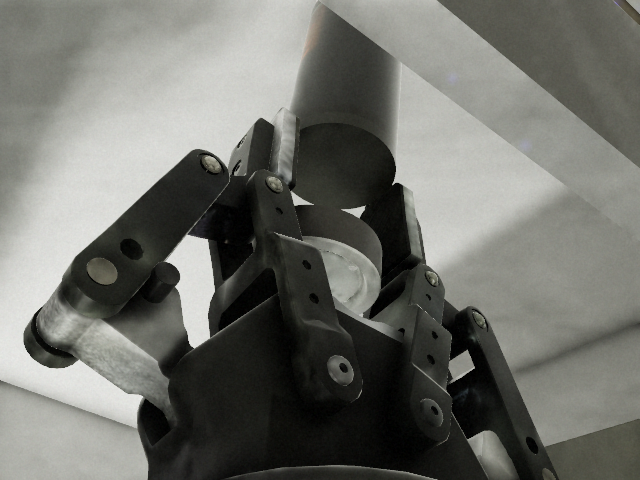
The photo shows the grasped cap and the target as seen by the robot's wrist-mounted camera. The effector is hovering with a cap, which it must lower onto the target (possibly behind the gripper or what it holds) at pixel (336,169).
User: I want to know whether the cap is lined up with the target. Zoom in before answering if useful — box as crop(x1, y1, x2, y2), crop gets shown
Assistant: crop(180, 40, 480, 340)
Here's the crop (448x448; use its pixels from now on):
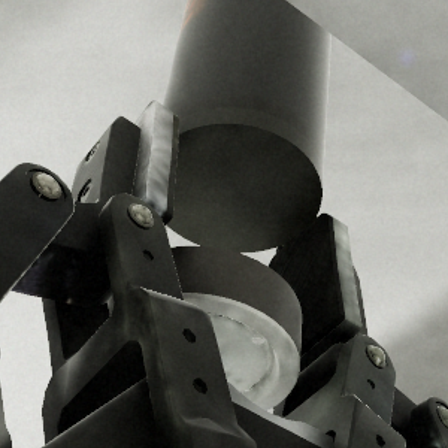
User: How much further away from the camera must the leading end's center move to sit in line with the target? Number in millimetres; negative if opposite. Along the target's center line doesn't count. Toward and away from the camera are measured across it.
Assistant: -1.6
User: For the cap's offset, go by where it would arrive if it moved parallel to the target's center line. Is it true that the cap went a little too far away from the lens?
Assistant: Yes
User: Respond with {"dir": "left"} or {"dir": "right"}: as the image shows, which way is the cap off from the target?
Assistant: {"dir": "left"}
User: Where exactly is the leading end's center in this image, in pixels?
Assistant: [203, 315]
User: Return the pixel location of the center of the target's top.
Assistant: [233, 193]
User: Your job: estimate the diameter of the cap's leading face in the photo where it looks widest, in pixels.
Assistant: 197 px
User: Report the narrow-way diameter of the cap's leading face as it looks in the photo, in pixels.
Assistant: 127 px
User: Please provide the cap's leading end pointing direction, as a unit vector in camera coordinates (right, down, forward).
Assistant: [0.09, -0.75, 0.66]
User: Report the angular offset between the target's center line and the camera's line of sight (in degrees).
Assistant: 44.0°
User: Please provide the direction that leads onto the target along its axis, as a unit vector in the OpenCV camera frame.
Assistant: [0.11, -0.77, 0.63]
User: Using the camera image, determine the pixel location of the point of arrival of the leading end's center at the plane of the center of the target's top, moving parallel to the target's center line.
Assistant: [220, 196]
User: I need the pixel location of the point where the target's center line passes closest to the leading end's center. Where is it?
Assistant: [218, 312]
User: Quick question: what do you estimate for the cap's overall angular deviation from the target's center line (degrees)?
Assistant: 2.1°
